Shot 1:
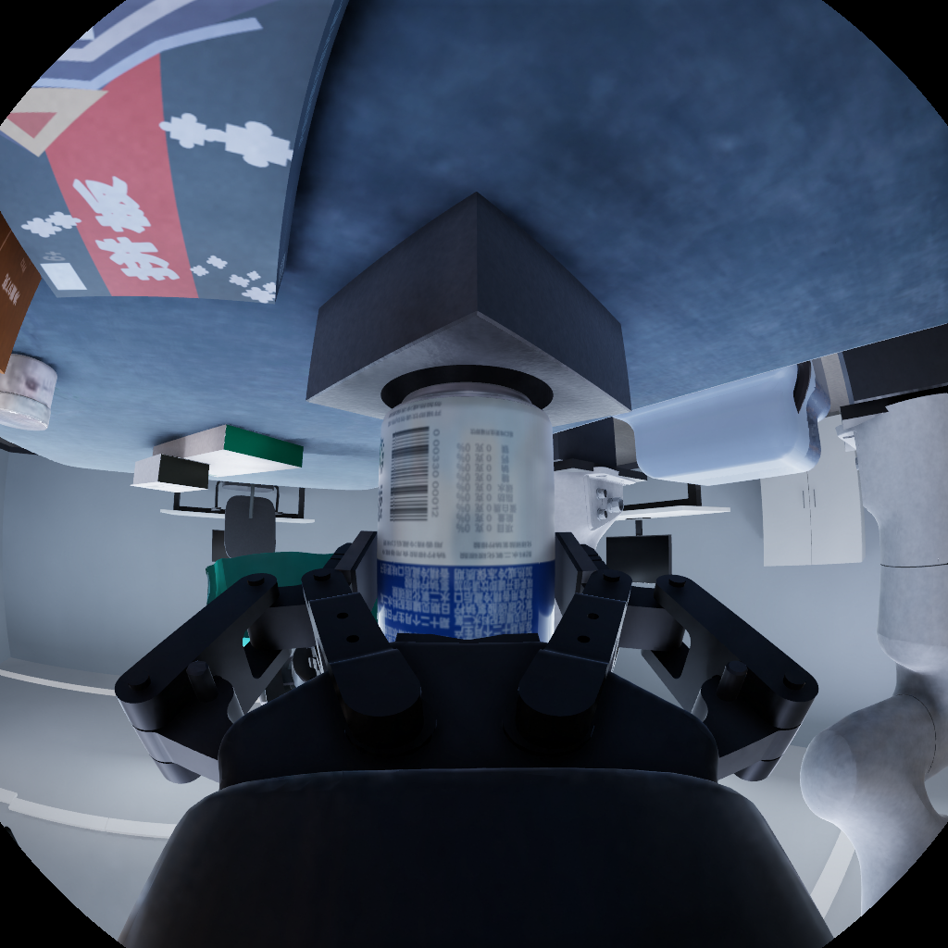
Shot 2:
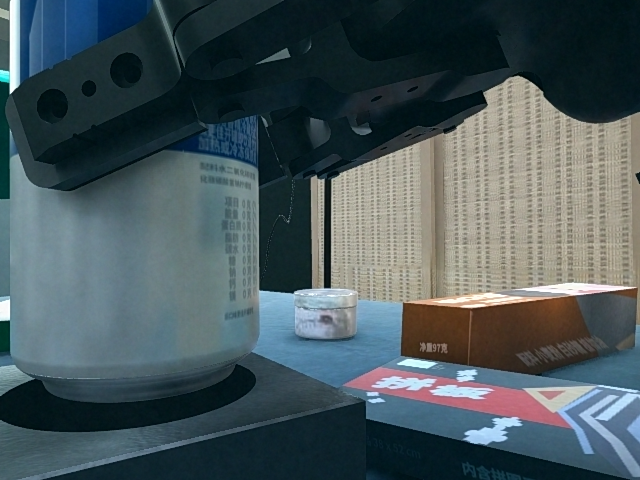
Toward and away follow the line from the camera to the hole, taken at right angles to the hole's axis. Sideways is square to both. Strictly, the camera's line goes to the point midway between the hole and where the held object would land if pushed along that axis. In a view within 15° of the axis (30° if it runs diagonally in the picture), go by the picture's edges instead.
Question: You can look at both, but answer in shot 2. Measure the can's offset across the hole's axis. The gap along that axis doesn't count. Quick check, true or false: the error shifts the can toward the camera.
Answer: True

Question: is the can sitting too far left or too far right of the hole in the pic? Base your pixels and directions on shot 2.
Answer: too far right
